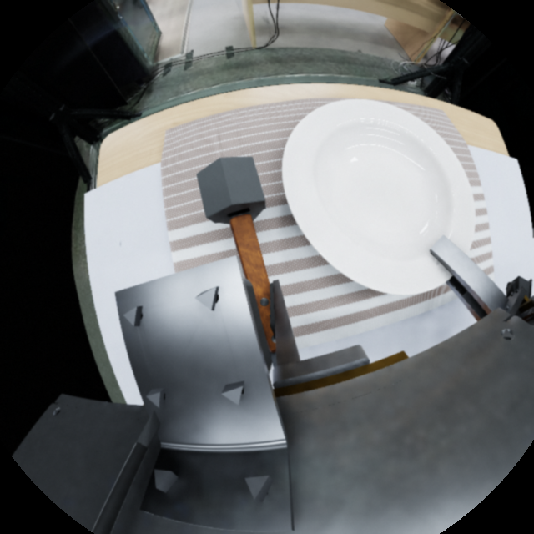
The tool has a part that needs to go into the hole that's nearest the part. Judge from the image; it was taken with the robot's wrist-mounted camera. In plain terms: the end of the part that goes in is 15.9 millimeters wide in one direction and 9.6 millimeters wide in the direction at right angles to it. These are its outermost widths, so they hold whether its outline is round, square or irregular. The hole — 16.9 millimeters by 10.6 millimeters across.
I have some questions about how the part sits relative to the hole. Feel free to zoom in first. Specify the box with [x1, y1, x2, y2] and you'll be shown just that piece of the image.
[190, 180, 310, 300]
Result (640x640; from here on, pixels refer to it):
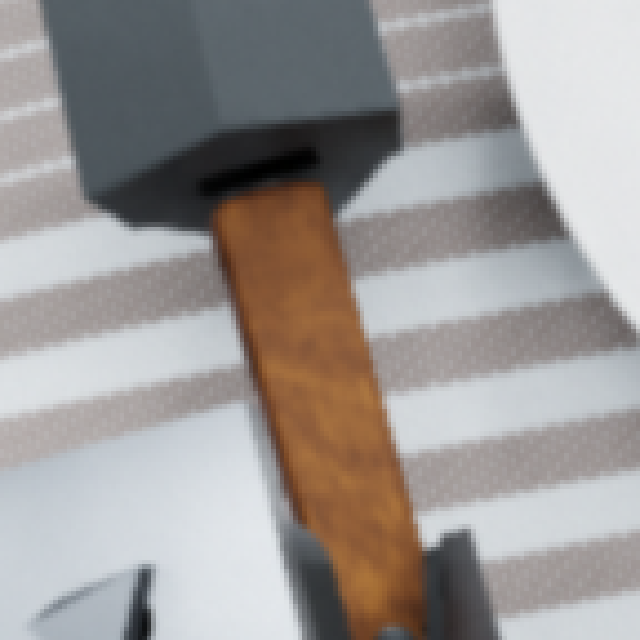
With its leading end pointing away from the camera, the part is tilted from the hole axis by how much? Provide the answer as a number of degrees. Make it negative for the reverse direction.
+1.4
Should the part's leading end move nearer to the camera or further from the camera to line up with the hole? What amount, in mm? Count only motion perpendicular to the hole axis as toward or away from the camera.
Unclear from this view: somewhere between 11 mm nearer and 0 mm. I'd look again from closer, or from another side.
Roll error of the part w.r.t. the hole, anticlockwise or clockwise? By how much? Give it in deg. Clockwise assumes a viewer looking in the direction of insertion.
8.0° clockwise
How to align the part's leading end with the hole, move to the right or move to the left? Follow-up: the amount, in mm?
0 mm
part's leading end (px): (261, 196)
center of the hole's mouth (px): (254, 173)
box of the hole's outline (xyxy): [193, 148, 319, 197]
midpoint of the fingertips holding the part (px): (391, 637)
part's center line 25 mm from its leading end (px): (312, 377)
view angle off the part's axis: 75.8°
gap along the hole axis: 3 mm
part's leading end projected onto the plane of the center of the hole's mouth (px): (256, 177)
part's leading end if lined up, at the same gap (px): (259, 192)
